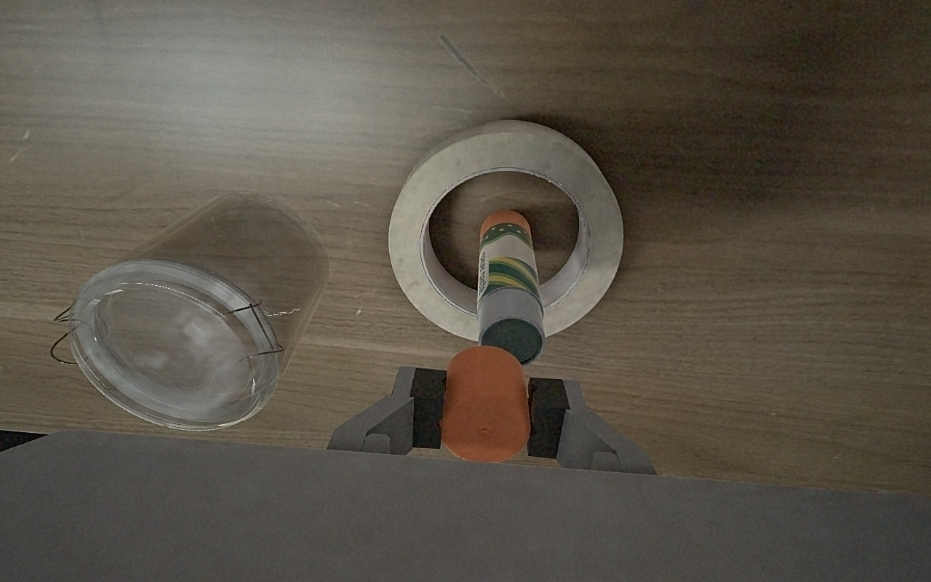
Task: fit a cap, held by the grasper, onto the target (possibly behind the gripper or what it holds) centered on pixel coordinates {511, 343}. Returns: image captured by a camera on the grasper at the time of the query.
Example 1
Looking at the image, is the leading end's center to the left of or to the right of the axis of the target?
left
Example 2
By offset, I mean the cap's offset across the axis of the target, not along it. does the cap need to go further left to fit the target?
no
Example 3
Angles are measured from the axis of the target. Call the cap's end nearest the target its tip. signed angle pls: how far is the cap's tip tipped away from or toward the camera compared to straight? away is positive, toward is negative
+4°
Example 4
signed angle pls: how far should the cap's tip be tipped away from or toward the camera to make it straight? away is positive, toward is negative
-4°
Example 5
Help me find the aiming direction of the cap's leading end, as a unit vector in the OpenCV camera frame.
[0.04, -0.46, 0.89]
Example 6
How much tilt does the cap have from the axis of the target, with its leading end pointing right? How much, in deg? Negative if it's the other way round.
-1
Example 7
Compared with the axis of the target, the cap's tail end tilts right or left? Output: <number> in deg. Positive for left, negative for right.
-1
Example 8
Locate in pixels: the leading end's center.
(484, 379)
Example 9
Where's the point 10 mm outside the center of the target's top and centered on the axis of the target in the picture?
(512, 361)
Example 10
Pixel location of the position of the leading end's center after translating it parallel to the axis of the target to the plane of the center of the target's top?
(485, 342)
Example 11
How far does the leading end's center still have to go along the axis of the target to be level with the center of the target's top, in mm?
20.0 mm
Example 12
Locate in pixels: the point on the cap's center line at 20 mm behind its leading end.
(484, 421)
